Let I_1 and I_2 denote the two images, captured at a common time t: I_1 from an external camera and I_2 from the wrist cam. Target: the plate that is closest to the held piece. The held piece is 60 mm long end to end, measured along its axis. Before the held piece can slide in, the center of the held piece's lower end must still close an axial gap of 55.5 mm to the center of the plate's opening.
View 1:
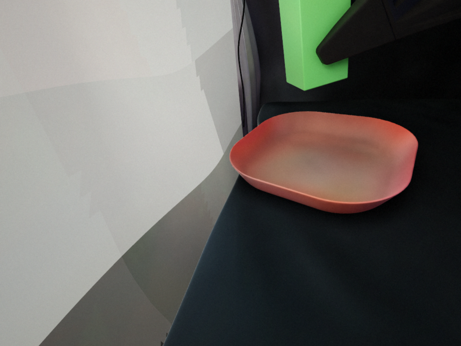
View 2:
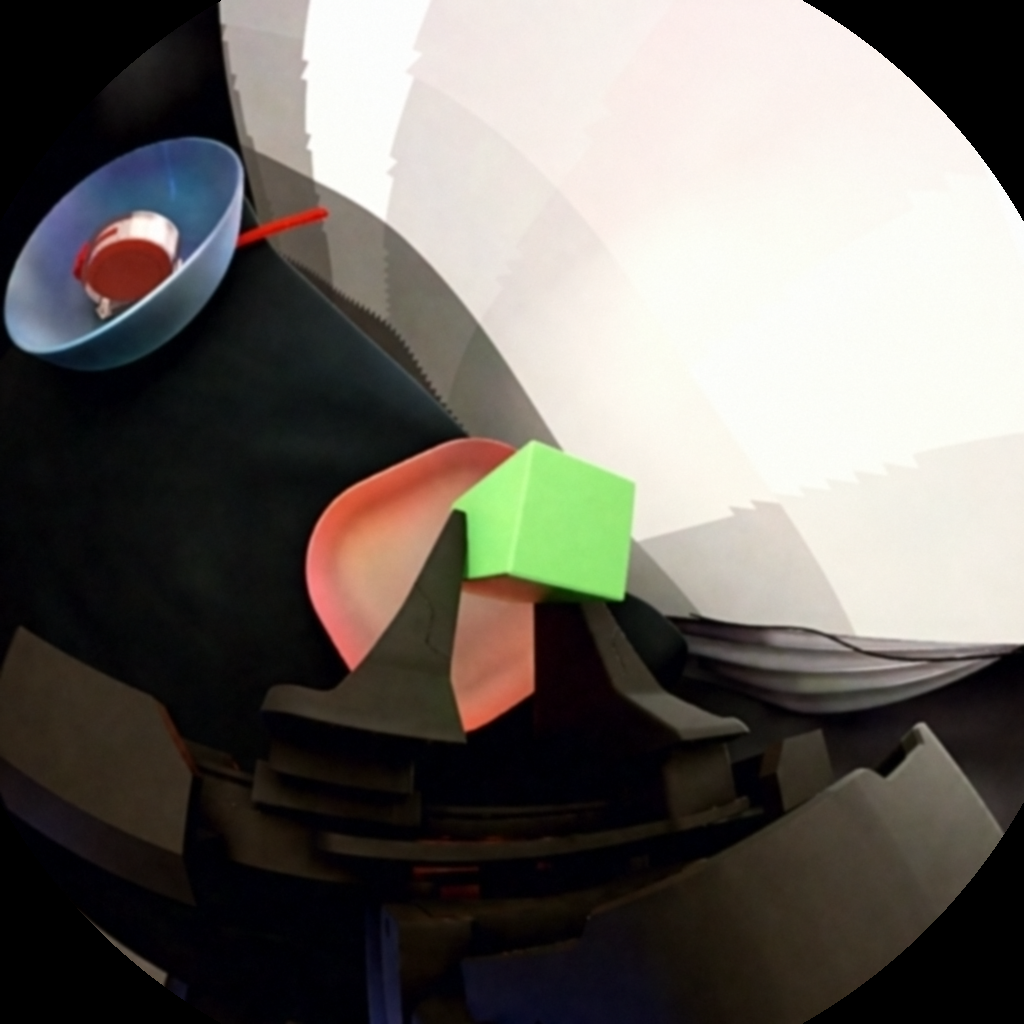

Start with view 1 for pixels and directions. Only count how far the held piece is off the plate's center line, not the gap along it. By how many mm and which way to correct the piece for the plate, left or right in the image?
5.1 mm right
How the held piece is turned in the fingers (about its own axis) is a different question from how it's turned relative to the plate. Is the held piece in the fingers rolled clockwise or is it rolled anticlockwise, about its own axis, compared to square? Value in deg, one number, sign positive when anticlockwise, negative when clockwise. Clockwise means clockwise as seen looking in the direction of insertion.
0
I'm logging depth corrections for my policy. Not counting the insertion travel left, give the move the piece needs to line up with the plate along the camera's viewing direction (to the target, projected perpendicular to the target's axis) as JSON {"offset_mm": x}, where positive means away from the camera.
{"offset_mm": 16.3}
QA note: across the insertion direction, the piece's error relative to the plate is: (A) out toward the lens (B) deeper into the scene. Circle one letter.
A
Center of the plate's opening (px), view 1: [317, 143]
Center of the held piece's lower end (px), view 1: [315, 80]
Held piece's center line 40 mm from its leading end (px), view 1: [312, 8]
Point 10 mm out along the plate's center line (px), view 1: [318, 132]
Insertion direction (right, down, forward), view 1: [0.14, 0.81, 0.56]
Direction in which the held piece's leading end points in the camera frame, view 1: [0.23, 0.81, 0.55]
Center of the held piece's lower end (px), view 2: [482, 553]
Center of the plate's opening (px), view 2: [464, 588]
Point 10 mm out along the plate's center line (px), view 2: [470, 589]
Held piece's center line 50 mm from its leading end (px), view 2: [557, 529]
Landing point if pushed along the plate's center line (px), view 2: [447, 556]
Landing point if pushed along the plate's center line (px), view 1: [310, 152]
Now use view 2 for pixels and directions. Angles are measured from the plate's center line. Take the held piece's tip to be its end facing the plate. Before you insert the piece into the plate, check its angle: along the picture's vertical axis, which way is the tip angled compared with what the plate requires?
Down
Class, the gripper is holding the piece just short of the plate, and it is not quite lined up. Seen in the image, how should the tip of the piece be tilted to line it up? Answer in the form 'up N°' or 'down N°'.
up 5°
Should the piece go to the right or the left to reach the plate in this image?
The right
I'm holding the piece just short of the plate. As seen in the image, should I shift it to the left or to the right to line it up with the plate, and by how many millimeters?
To the right, 8.6 mm
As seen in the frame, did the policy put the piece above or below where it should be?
Above
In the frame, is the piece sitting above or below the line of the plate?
Above
